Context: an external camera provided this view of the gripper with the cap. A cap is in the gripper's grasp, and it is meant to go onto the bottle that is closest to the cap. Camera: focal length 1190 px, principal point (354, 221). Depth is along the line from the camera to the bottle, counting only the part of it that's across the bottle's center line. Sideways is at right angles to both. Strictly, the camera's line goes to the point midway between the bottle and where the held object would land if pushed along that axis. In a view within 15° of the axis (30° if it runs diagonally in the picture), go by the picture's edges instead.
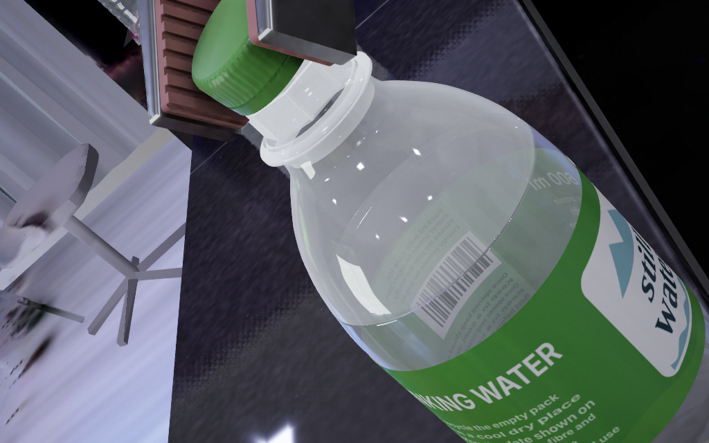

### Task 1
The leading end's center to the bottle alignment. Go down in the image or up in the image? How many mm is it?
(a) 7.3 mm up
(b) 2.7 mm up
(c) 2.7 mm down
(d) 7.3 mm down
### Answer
c
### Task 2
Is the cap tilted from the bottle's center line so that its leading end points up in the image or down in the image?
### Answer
Up
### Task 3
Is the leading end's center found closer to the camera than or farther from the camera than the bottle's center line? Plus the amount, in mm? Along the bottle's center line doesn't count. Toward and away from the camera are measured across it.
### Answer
5.7 mm closer
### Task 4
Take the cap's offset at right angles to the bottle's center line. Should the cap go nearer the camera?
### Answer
No
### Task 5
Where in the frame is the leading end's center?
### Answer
(277, 52)
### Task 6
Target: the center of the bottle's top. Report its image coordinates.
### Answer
(280, 74)
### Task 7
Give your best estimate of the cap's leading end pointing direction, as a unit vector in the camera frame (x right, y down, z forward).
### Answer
[0.76, 0.45, 0.47]
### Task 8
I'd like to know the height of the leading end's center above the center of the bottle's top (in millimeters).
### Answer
5.3
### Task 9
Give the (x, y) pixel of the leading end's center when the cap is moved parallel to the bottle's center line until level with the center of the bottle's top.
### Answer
(295, 70)
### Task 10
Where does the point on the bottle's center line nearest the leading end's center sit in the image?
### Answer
(262, 56)
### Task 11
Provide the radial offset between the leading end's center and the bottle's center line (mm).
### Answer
6.3
